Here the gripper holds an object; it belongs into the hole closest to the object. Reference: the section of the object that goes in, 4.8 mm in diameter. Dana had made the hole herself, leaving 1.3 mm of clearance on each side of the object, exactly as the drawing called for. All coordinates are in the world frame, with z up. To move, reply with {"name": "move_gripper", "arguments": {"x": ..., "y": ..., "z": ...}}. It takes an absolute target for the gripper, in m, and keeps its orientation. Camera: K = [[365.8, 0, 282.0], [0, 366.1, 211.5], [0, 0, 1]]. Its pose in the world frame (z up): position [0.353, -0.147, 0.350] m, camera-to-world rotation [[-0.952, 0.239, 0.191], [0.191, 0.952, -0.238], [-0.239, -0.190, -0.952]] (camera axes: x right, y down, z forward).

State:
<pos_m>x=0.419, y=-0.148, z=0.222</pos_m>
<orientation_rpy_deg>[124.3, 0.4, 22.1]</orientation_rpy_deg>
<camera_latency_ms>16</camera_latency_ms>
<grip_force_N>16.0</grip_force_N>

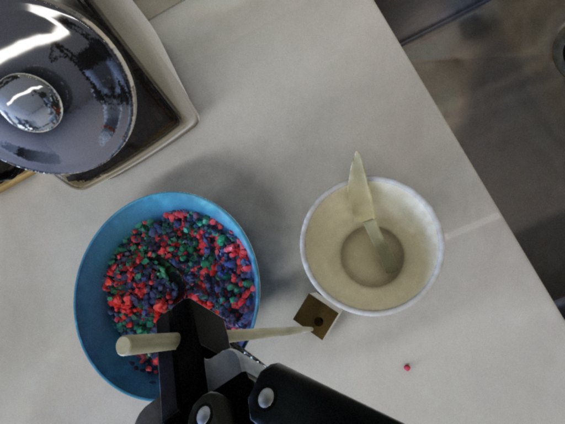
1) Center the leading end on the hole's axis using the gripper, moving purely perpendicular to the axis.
{"name": "move_gripper", "arguments": {"x": 0.413, "y": -0.152, "z": 0.222}}
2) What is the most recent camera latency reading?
16 ms
